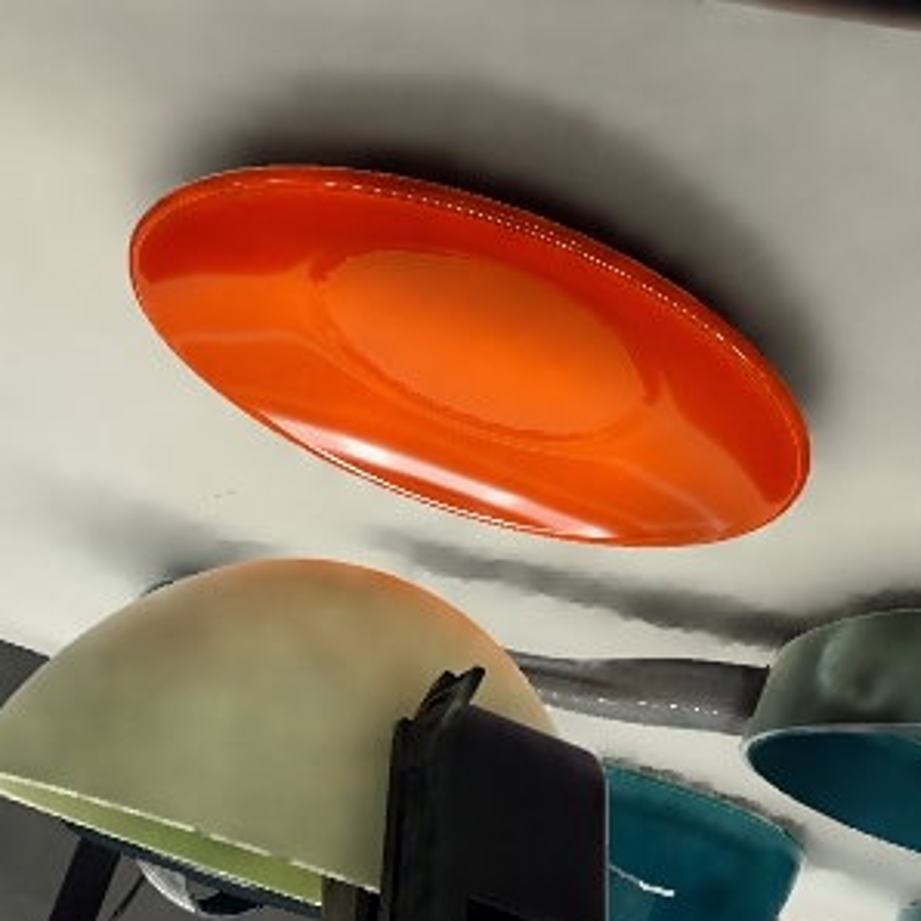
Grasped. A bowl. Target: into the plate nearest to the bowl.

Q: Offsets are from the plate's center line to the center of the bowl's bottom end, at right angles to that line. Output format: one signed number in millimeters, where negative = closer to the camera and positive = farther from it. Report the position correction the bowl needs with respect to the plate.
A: 10.2

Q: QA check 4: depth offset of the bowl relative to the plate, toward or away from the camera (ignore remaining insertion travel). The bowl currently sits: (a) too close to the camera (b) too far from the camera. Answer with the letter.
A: a

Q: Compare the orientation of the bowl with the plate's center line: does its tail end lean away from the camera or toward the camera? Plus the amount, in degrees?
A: 1 degree toward

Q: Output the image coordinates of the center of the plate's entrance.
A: (474, 403)

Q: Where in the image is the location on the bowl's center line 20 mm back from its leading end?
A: (336, 732)

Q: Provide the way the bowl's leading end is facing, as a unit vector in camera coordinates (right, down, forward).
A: [0.30, -0.93, 0.19]

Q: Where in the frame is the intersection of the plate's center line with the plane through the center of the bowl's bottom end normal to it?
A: (397, 616)

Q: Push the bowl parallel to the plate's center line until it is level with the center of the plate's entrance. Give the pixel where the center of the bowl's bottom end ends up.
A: (465, 366)
